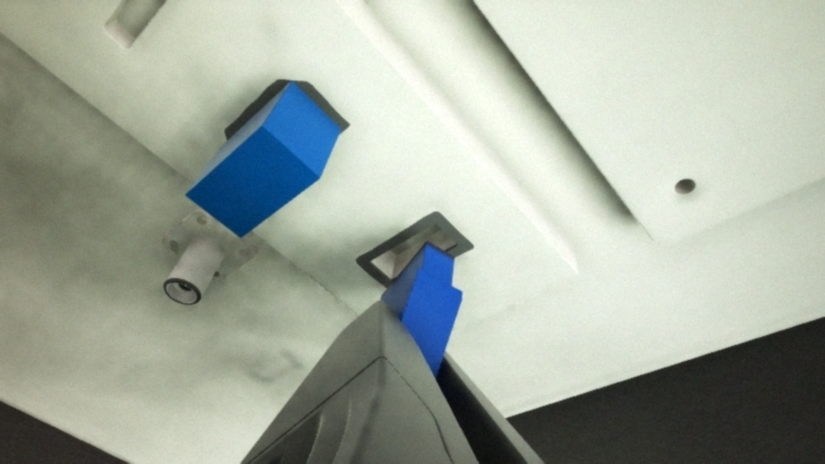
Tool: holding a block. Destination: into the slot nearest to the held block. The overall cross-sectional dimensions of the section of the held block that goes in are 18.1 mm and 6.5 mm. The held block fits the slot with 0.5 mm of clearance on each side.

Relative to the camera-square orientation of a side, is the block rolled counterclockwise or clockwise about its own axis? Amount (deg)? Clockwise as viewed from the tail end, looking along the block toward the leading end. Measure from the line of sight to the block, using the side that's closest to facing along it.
Clockwise, 24°
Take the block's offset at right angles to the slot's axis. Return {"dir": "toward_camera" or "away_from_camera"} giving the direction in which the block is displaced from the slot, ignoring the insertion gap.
{"dir": "toward_camera"}
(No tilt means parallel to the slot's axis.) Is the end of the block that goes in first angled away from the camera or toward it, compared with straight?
away
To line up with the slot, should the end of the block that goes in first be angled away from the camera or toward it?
toward
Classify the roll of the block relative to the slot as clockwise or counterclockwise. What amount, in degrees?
Counterclockwise, 18°
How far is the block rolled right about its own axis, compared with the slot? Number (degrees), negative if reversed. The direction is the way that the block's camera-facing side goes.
-18
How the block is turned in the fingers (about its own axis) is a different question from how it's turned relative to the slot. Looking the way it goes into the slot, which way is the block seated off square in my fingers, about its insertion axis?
Counterclockwise
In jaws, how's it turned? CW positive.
-13°
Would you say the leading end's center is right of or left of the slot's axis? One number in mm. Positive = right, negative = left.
1.7
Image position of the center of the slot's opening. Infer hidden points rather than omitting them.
(412, 254)
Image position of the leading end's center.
(416, 276)
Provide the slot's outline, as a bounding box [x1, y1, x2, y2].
[367, 222, 458, 282]
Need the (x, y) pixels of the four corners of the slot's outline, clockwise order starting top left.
(367, 262), (435, 222), (458, 245), (390, 282)
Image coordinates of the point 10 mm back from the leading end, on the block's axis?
(410, 312)
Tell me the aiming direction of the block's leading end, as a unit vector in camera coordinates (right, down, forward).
[0.13, -0.60, 0.79]
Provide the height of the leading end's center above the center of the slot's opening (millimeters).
7.0 mm
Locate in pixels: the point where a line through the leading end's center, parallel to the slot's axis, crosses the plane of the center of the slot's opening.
(420, 253)
